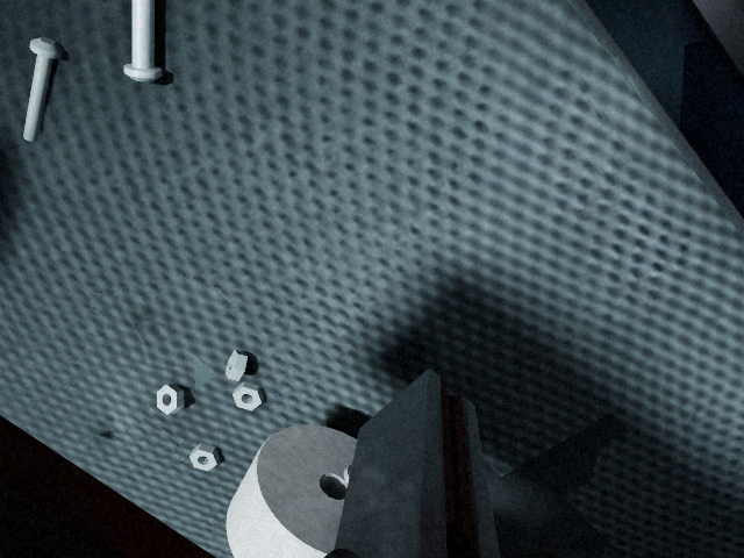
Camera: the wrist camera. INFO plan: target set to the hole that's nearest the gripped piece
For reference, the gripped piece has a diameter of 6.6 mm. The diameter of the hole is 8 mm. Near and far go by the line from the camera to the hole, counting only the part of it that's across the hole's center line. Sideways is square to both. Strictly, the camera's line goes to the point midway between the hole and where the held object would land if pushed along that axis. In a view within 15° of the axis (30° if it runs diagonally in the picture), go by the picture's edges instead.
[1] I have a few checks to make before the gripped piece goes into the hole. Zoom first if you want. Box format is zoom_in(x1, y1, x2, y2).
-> zoom_in(270, 430, 390, 550)
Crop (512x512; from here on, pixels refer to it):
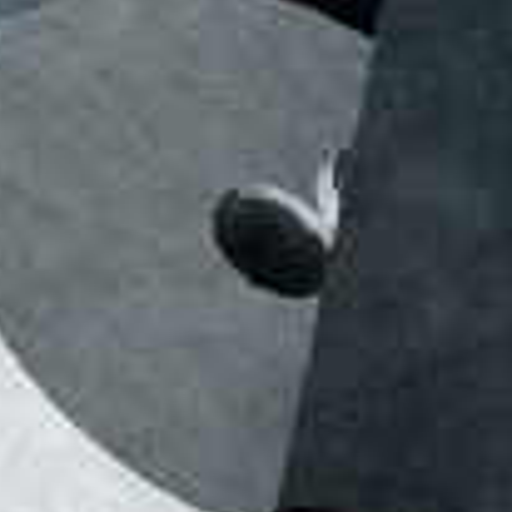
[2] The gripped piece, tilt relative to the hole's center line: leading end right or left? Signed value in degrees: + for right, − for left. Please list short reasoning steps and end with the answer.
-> Leading end at [345, 221]
10 mm back along its center line: [462, 130]
If it were straight, that would be at [421, 104]
The difference has a component of 49.0 px right
At about 18.07 px/mm, that's 49.0 / 18.07 = 2.7 mm
Its tail end leans asin(2.7 / 10) = 16° that way, so its leading end points left
Answer: -16
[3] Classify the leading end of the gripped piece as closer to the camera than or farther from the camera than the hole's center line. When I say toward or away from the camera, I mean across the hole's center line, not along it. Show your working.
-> Leading end at [345, 221], hole at [276, 240]
Gap along the axis ≈ 1.3 mm
Pushed straight in, it lands at [335, 237]
Its miss has a component of 36.4 px farther from the camera
Scale that way ≈ 12.09 px/mm
Offset = 36.4 / 12.09 = 3.0 mm
Answer: farther
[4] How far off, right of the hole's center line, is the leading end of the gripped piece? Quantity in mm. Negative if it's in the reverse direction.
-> +2.7
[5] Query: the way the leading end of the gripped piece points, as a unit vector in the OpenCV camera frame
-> [-0.67, 0.63, 0.39]
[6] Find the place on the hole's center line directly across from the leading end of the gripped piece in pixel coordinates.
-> [286, 225]
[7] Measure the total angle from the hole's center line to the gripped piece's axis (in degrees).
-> 16
